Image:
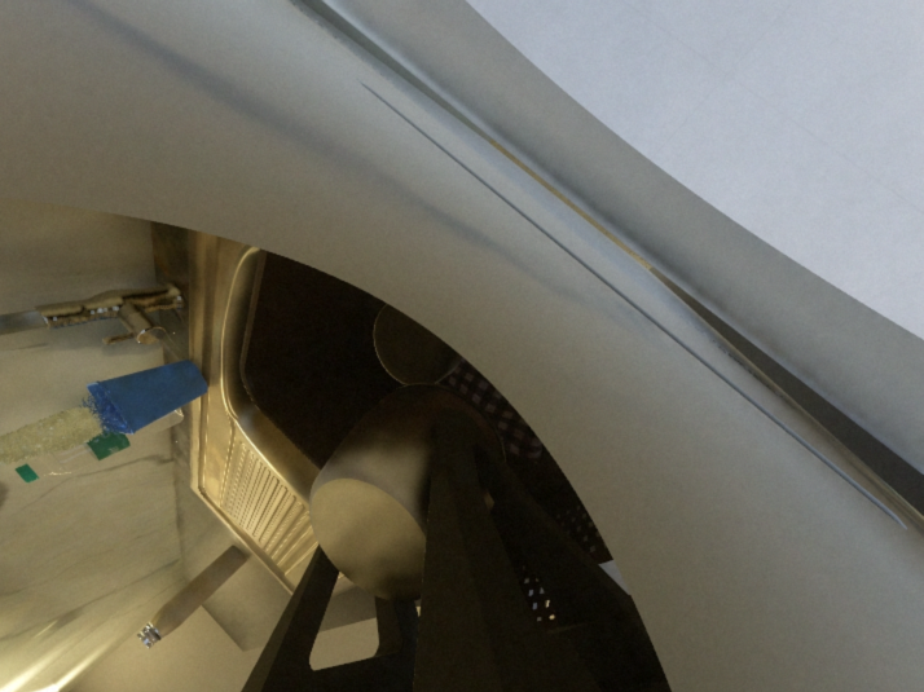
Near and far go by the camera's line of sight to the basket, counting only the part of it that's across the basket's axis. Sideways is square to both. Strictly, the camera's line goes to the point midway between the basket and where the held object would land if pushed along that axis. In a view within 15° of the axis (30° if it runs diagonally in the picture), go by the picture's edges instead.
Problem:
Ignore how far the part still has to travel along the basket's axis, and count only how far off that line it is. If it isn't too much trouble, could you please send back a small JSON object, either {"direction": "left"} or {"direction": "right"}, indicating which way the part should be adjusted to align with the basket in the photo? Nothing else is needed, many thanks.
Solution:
{"direction": "left"}
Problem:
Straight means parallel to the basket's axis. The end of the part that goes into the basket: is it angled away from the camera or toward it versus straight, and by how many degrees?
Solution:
Away from the camera, 10°
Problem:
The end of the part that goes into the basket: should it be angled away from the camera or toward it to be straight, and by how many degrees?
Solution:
Toward the camera, 10°
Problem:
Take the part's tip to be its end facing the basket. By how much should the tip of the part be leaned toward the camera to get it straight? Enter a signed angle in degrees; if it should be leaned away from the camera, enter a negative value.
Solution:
10°
